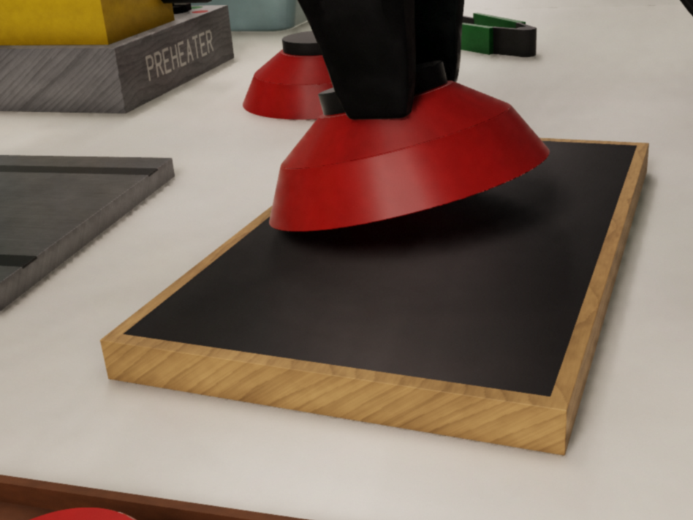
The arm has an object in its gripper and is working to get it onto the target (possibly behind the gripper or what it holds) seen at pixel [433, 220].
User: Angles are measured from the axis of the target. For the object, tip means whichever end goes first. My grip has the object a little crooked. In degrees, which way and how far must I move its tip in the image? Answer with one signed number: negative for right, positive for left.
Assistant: 12°
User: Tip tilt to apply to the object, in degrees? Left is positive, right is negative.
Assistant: +12°
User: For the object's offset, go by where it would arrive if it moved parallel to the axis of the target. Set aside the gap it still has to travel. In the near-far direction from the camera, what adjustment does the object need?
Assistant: Move it farther from the camera.
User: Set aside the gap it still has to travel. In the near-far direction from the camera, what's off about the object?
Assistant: It's too near the camera.
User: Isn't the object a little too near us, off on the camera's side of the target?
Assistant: Yes
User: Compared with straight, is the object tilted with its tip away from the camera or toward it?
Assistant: It's tilted with its tip toward the camera.
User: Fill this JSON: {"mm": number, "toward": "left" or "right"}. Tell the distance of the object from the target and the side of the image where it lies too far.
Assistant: {"mm": 9.2, "toward": "left"}
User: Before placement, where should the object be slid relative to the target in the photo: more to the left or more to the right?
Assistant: It should be slid more to the right.
